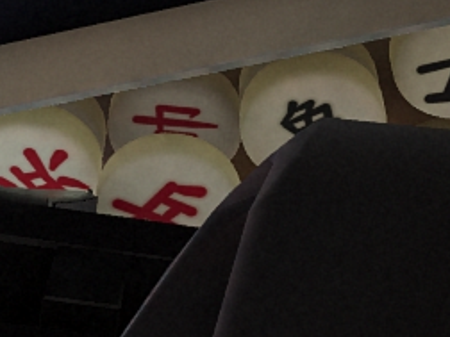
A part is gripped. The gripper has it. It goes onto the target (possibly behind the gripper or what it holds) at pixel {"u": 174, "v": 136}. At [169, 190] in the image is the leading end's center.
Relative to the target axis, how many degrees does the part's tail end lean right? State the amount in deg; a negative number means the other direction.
1
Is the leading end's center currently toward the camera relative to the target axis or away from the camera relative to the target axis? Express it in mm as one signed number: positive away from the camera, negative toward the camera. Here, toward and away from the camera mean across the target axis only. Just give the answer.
0.1
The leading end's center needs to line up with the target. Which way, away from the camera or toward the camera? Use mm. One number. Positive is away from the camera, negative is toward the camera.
-0.1
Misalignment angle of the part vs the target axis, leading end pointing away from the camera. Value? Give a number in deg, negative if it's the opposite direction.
8
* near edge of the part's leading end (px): [173, 128]
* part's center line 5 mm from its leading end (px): [168, 205]
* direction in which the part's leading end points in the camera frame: [0.03, -0.57, 0.82]
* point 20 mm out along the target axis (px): [169, 206]
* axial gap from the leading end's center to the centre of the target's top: 15.5 mm
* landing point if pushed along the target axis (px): [172, 136]
